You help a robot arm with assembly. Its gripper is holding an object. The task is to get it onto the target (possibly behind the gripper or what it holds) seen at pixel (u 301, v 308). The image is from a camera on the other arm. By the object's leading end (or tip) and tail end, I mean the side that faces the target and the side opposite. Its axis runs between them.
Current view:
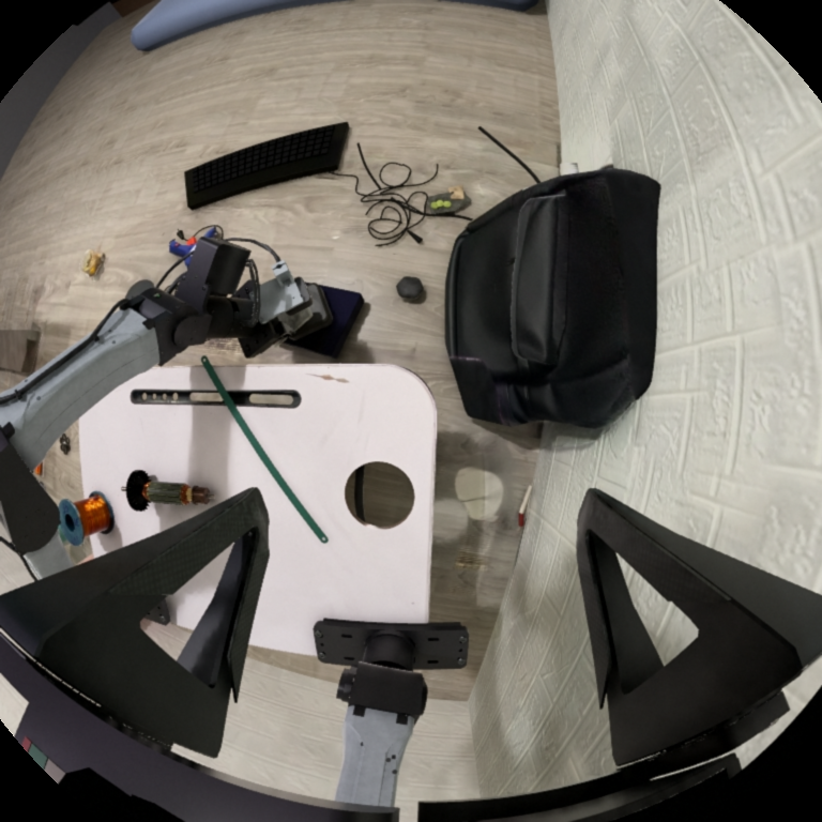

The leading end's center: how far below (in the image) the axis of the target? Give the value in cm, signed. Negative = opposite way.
2.7
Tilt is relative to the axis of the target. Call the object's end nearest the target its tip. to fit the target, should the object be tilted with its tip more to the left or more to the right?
left
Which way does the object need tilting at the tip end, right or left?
Left
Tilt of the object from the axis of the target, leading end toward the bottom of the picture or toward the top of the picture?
up
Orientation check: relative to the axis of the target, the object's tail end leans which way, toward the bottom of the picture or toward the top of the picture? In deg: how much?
down, 12°
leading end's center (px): (288, 319)
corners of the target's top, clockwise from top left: (275, 299), (316, 280), (329, 318), (287, 338)
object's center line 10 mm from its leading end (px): (284, 319)
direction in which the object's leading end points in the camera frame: [0.39, -0.22, 0.90]
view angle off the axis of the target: 25°
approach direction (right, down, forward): [0.04, -0.01, 1.00]
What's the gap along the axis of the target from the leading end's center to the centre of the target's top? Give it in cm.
Can't tell exactly from this far: probably 0 to 4.4 cm. A closer look would help.
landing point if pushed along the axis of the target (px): (295, 323)
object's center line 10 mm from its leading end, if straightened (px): (286, 318)
